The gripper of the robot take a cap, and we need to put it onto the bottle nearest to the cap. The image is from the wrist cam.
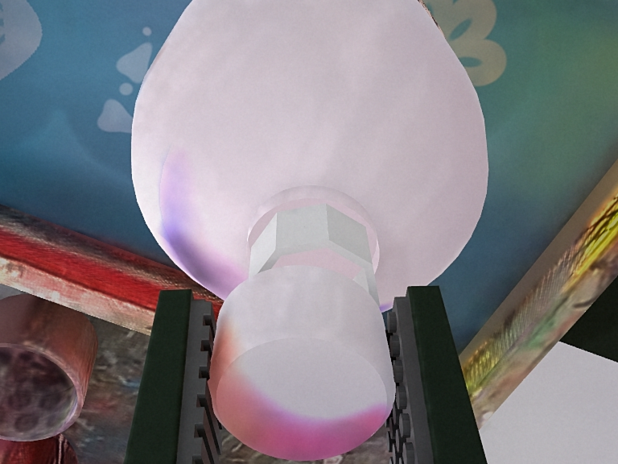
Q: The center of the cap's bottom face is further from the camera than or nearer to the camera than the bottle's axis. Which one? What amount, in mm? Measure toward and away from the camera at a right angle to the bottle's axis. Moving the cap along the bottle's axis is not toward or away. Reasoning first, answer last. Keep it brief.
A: Leading end at x=301, y=333, bottle at x=315, y=296
Gap along the axis ≈ 5.2 mm
Pushed straight on, it lands at x=300, y=314
Its miss has a component of 17.3 px further from the camera
Scale that way ≈ 4.74 px/mm
Offset = 17.3 / 4.74 = 3.6 mm
Final answer: 3.6 mm further
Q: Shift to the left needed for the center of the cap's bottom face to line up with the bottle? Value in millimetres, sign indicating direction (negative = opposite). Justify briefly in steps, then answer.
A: Leading end at x=301, y=333, bottle at x=315, y=296
Gap along the axis ≈ 5.2 mm
Pushed straight on, it lands at x=300, y=314
Its miss has a component of 14.7 px to the left
Scale that way ≈ 5.91 px/mm
Offset = 14.7 / 5.91 = 2.5 mm
Final answer: -2.5
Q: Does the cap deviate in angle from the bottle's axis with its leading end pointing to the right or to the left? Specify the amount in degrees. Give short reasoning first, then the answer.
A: Leading end at x=301, y=333
10 mm back along its center line: x=302, y=374
If it were straight, that would be at x=301, y=376
The difference has a component of 0.4 px to the right
At about 6.61 px/mm, that's 0.4 / 6.61 = 0.1 mm
Its tail end leans asin(0.1 / 10) = 1° that way, so its leading end points to the left
Final answer: 1 deg left
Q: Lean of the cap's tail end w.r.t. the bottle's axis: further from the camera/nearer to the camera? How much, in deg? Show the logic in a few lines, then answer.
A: If it were straight, the cap would be seen about 40° from end-on
It's seen about 38° from end-on
Its tail end leans 40 - 38 = 2° nearer to the camera, so its leading end points further from the camera
Final answer: 2 deg nearer
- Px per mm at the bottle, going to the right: 6.0
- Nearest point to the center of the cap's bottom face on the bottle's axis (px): x=315, y=315
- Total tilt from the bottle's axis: 2 deg
